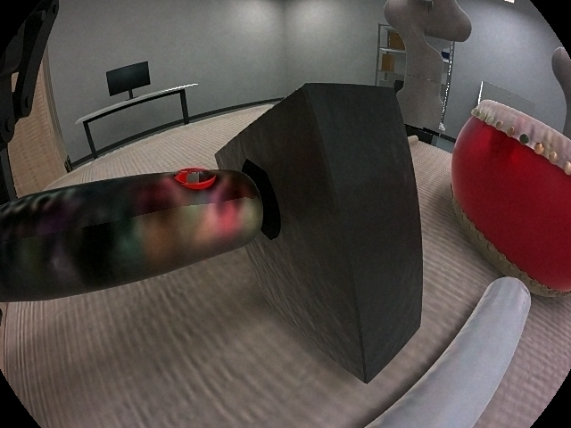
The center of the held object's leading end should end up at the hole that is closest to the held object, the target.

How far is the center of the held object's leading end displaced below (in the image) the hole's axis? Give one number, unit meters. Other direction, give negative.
0.000
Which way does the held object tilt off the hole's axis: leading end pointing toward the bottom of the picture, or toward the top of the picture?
Down
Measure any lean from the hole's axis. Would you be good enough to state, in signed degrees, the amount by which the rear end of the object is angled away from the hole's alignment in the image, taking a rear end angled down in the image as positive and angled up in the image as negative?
-7°
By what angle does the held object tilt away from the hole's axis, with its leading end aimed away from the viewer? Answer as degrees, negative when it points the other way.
9
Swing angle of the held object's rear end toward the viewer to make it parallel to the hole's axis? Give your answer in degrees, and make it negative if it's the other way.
-9
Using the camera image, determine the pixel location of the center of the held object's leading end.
(252,202)
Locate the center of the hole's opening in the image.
(258,200)
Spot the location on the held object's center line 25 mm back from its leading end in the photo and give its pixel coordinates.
(183,219)
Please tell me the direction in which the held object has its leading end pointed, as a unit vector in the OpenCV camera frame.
[0.78, -0.22, 0.58]
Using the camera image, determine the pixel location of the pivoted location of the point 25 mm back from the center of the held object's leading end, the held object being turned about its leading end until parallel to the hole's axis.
(185,228)
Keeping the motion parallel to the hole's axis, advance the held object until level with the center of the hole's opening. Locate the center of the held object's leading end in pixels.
(258,200)
